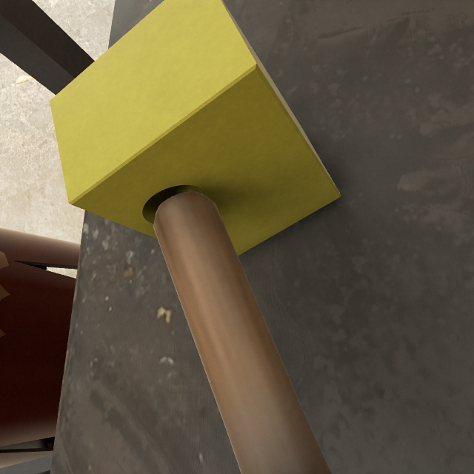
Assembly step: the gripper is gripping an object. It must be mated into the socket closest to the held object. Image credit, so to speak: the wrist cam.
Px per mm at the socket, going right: 3.0

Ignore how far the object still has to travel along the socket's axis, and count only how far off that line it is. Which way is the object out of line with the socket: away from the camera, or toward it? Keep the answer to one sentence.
It is out of line toward the camera.

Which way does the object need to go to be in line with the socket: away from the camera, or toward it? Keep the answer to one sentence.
It needs to go away from the camera.
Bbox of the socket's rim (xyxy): [142, 184, 207, 225]
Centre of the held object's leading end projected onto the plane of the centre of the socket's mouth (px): (180, 202)
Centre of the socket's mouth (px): (175, 206)

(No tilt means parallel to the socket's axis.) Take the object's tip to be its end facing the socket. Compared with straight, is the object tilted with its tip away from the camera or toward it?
It's tilted with its tip toward the camera.

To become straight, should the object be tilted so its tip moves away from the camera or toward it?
It should be tilted so its tip moves away from the camera.
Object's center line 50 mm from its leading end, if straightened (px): (230, 348)
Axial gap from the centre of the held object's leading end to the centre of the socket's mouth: 1 mm
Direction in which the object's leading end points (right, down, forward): [-0.37, -0.85, 0.37]
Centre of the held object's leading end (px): (180, 205)
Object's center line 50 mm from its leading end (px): (236, 347)
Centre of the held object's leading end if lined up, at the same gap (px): (176, 209)

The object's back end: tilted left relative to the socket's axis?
No

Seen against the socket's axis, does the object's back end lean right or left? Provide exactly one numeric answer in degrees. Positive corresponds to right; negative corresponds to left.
2
